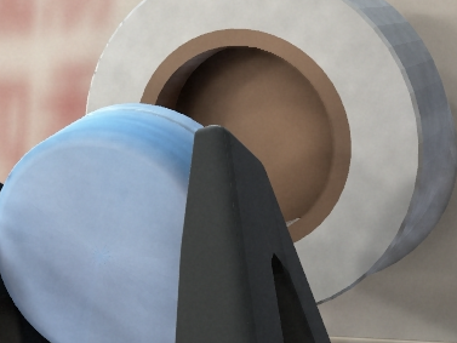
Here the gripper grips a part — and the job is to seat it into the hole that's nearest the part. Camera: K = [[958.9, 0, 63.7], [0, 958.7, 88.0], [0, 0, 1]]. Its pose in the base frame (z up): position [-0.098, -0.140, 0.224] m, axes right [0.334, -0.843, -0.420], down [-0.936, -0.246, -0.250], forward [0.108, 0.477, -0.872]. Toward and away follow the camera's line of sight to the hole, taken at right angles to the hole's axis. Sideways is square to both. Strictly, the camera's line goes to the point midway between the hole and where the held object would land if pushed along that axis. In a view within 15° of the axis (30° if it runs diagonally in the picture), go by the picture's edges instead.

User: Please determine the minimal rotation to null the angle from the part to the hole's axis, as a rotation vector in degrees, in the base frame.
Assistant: [-7, 5, -3]

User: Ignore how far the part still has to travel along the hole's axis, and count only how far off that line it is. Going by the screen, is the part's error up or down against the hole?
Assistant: The error is down on the screen.

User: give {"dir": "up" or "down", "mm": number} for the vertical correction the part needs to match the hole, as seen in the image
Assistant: {"dir": "up", "mm": 4.5}

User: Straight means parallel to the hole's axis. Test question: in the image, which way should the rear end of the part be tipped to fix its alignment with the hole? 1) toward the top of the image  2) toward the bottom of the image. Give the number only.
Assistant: 1

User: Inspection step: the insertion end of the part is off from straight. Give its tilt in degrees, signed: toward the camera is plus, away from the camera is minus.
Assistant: -3°

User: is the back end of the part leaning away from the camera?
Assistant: no

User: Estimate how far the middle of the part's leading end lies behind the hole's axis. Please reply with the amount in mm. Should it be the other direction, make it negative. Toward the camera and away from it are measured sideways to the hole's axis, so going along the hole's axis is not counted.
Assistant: 2.5

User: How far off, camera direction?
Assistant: 2.5 mm too far from the camera.

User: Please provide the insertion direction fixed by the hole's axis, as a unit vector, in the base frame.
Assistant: [0.34, 0.00, -0.94]

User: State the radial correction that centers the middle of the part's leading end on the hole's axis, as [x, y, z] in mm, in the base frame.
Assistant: [4.7, 0.8, 1.7]

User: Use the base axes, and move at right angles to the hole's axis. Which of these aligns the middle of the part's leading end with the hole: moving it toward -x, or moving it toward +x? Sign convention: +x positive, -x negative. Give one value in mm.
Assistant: 4.7
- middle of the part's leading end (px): [144, 213]
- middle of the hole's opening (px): [236, 141]
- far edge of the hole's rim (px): [158, 175]
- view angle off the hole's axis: 22 degrees
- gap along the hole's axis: 34.1 mm
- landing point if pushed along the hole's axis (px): [234, 172]
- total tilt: 9 degrees
